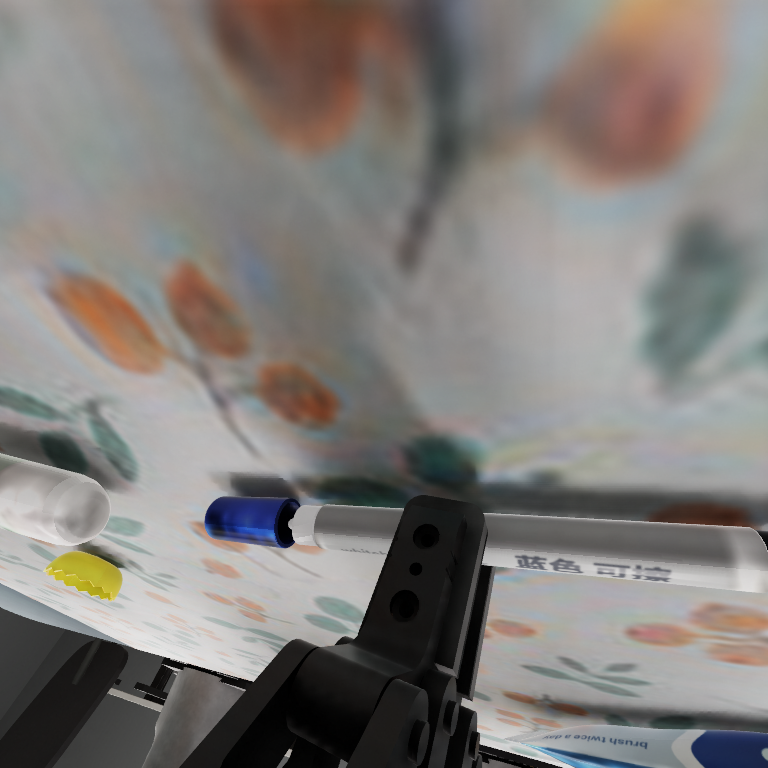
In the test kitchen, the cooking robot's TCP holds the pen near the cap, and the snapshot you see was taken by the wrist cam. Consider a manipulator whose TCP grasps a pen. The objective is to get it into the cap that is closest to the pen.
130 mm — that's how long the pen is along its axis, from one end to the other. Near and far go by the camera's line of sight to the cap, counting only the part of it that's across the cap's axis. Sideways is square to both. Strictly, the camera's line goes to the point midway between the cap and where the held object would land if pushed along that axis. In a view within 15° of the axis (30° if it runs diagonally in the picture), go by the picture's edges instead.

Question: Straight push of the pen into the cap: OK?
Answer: Not yet. Shift the pen 1.7 mm away from the viewer. Then guide it straight in.

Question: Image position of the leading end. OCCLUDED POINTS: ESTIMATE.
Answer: (289, 523)

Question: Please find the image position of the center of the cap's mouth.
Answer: (289, 522)

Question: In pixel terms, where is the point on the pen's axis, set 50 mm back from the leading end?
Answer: (433, 534)

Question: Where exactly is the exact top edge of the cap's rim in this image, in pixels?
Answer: (293, 501)

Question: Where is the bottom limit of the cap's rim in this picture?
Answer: (286, 544)

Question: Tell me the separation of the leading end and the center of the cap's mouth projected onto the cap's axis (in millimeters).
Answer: 0.9 mm

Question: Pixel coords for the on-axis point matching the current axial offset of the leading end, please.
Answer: (292, 523)

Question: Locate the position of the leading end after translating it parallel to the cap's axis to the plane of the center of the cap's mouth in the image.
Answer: (286, 523)
